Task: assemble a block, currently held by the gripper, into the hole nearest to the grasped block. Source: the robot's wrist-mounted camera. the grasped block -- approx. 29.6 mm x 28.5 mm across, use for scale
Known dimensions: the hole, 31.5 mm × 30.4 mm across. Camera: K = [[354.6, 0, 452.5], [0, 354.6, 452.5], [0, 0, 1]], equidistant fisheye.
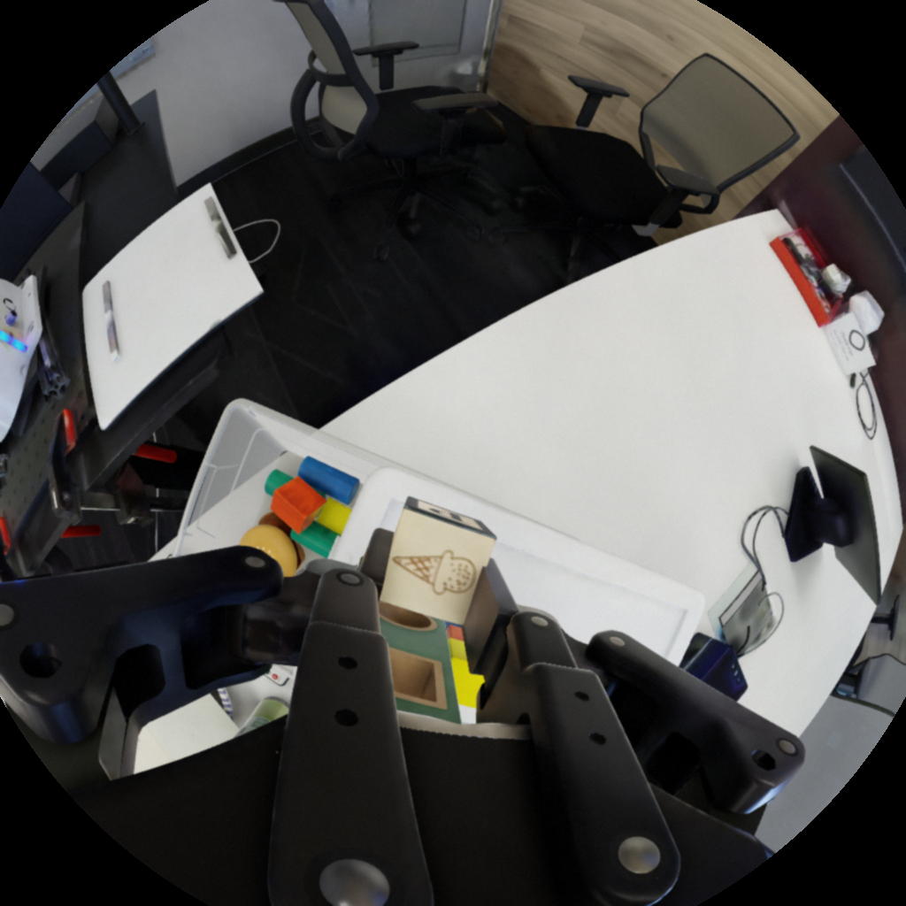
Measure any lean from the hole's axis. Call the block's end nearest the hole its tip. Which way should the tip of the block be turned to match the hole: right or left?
Right

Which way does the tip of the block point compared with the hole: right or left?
Left

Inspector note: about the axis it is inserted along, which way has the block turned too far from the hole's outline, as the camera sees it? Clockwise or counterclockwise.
counterclockwise

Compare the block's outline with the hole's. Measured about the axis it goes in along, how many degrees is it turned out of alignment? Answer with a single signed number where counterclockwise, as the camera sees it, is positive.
+3 degrees

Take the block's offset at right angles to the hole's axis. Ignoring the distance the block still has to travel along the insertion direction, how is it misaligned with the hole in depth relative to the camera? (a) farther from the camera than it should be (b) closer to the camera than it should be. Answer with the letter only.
a

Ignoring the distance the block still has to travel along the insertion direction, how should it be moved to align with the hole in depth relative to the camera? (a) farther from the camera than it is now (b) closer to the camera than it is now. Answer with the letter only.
b

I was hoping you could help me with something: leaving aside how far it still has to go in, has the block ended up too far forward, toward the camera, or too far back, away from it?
back

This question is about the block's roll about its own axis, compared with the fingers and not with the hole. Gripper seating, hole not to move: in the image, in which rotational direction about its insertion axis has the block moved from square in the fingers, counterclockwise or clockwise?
Clockwise

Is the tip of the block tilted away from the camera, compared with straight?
Yes

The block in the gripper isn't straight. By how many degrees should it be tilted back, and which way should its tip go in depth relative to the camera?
6°, tip toward the camera
